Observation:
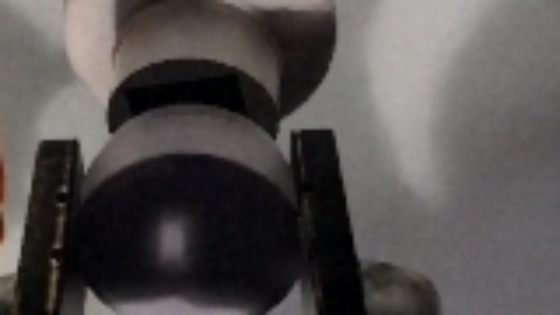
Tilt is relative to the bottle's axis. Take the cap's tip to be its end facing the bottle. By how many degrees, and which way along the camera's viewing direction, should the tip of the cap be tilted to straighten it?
11° toward the camera
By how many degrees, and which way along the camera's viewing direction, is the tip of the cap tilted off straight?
11° away from the camera
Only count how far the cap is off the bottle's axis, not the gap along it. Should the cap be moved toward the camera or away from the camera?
toward the camera
